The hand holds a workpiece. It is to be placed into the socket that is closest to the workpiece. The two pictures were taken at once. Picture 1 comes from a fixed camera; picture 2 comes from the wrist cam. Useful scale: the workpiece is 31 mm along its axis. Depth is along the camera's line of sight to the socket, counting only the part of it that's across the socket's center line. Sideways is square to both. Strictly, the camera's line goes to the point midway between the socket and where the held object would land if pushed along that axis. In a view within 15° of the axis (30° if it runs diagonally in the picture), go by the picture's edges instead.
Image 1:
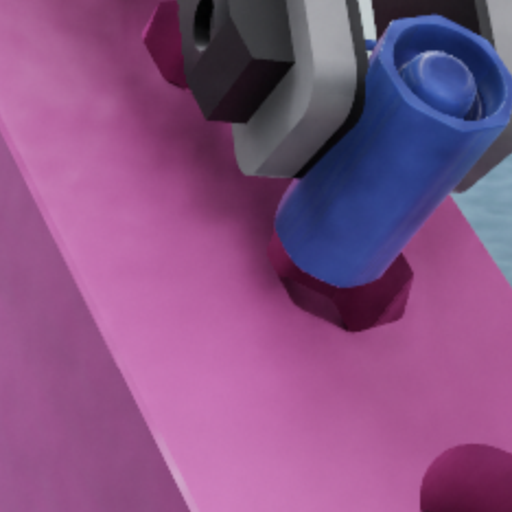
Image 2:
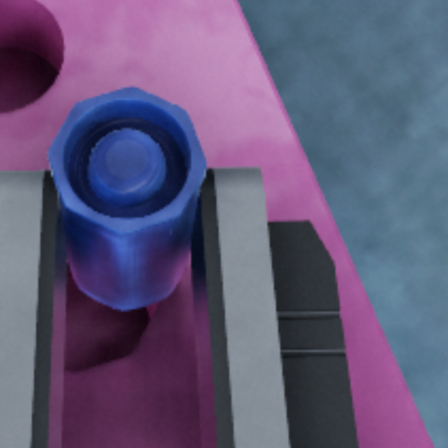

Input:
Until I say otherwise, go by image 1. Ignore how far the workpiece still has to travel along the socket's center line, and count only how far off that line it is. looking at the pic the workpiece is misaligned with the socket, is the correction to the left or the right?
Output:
to the right

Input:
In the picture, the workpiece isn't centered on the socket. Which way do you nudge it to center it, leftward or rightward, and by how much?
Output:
Rightward, 3.0 mm

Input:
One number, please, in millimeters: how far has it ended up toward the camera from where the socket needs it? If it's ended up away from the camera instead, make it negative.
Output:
+6.0 mm

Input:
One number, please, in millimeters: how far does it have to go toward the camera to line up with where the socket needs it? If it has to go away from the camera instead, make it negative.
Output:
-6.0 mm
